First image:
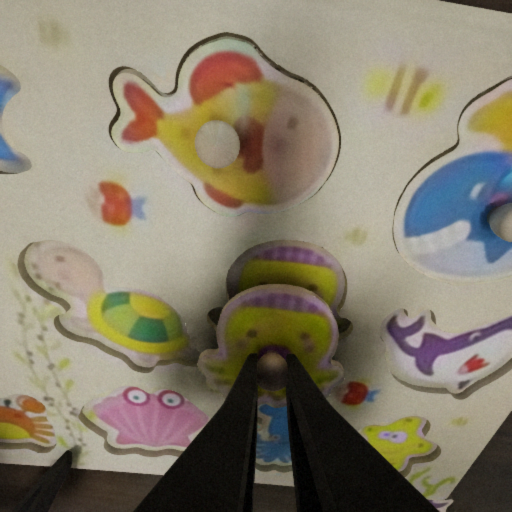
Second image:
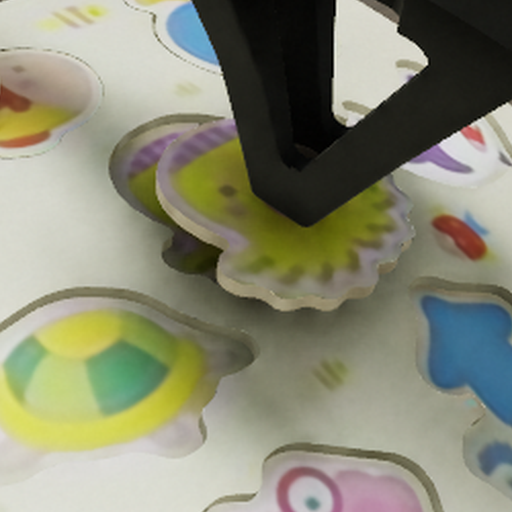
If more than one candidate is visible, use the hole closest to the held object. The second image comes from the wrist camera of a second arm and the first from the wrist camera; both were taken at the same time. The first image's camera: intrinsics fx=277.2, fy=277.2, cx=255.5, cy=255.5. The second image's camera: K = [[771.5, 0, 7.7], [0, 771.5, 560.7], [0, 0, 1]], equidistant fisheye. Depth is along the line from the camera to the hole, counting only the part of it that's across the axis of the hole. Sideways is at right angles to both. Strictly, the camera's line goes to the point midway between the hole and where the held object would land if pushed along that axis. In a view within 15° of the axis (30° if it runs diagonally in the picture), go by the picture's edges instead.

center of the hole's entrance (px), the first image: (282, 311)
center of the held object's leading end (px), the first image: (273, 351)
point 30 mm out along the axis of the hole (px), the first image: (291, 367)
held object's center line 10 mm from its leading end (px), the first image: (274, 369)
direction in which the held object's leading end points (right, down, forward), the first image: [0.02, -0.33, 0.94]
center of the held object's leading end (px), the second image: (288, 209)
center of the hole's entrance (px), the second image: (237, 192)
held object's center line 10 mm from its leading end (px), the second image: (296, 175)
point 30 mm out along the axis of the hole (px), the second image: (266, 92)
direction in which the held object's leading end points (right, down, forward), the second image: [0.08, 0.37, 0.92]
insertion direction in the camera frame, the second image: [0.01, 0.34, 0.94]
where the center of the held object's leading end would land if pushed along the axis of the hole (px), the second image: (278, 233)
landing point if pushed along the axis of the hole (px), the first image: (272, 338)
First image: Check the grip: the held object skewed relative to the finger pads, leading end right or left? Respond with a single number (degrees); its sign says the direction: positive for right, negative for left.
0
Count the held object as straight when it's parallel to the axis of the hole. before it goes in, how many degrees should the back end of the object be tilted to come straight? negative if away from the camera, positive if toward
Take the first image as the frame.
-4°
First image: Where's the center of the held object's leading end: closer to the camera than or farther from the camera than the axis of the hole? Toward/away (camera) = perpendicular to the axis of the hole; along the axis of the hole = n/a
farther
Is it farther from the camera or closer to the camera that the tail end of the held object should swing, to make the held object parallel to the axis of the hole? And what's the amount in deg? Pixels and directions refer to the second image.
0 deg
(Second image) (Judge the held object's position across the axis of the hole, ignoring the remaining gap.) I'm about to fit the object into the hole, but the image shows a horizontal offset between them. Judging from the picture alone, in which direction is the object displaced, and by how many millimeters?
Right, 12.1 mm.
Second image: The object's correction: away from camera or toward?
Away from the camera.
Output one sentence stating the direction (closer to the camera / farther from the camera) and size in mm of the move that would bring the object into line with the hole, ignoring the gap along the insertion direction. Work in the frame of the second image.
Move it 8.7 mm farther from the camera.
